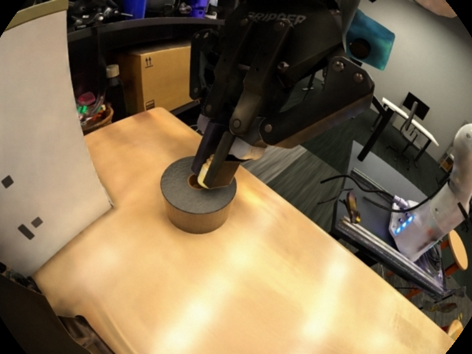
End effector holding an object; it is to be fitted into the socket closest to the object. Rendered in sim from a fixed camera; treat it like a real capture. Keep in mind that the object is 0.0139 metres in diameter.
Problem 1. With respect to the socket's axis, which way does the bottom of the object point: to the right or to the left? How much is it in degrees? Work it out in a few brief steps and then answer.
Bottom at (206, 183)
10 mm back along its center line: (211, 171)
If it were straight, that would be at (207, 173)
The difference has a component of 3.7 px to the right
At about 1.5 px/mm, that's 3.7 / 1.5 = 2.5 mm
Its upper end leans asin(2.5 / 10) = 14° that way, so its bottom points to the left
Answer: 14 degrees left
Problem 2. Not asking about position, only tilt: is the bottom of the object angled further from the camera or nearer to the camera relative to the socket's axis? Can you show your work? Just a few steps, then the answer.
Bottom at (206, 183)
10 mm back along its center line: (211, 171)
If it were straight, that would be at (207, 173)
The difference has a component of 3.3 px further from the camera
At about 1.08 px/mm, that's 3.3 / 1.08 = 3.1 mm
Its upper end leans asin(3.1 / 10) = 18° that way, so its bottom points nearer to the camera
Answer: Nearer
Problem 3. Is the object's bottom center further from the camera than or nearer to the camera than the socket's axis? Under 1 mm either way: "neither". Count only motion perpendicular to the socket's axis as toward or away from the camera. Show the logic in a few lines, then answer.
Bottom at (206, 183), socket at (198, 180)
Gap along the axis ≈ 4.9 mm
Pushed straight in, it lands at (205, 187)
Its miss has a component of 6.4 px nearer to the camera
Scale that way ≈ 1.05 px/mm
Offset = 6.4 / 1.05 = 6.1 mm
Answer: Nearer
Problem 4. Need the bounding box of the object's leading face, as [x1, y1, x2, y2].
[197, 177, 215, 189]
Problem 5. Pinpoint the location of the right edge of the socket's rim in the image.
(208, 181)
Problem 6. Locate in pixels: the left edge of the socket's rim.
(188, 179)
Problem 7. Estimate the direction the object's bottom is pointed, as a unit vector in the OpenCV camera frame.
[-0.39, 0.82, 0.41]
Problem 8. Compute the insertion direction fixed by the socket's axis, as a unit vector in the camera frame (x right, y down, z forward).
[-0.19, 0.68, 0.71]
